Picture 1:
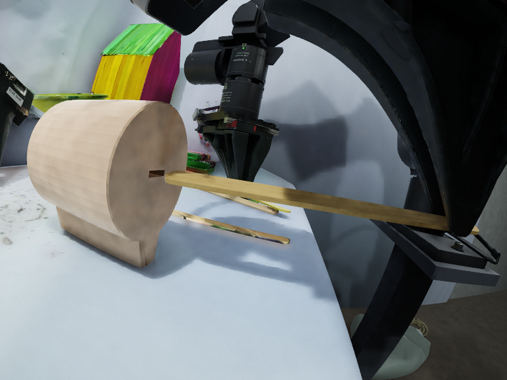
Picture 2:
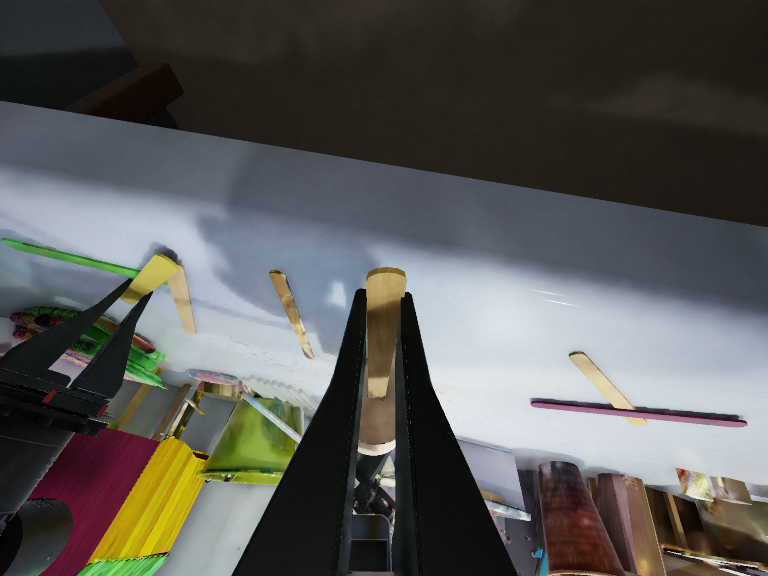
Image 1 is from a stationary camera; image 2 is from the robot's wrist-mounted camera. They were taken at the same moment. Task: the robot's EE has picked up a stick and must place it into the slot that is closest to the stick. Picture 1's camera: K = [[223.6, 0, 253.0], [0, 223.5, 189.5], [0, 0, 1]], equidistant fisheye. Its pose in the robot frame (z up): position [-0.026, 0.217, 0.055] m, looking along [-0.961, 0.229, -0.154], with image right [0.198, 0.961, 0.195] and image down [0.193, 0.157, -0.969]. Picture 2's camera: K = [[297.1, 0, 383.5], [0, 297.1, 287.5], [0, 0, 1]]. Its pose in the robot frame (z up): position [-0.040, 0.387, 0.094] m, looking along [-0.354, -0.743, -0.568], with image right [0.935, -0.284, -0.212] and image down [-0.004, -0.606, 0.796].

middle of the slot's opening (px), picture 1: [157, 173]
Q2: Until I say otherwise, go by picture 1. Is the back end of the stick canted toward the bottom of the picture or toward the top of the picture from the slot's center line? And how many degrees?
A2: up, 3°
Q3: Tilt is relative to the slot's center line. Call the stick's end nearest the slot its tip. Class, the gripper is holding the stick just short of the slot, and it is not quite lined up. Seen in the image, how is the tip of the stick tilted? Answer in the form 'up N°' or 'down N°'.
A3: down 3°
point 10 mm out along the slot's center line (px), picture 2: [376, 392]
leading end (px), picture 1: [167, 175]
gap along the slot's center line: 5 mm
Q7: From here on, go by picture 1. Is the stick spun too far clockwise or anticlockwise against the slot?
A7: anticlockwise
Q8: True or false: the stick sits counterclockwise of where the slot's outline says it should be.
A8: True.
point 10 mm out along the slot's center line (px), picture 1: [178, 178]
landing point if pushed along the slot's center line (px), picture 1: [156, 173]
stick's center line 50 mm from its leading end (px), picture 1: [298, 198]
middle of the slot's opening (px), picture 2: [376, 396]
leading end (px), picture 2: [376, 395]
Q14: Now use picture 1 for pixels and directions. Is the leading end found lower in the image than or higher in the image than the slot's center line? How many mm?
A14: 0 mm
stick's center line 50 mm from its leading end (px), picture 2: [378, 372]
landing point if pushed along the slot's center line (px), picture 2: [376, 397]
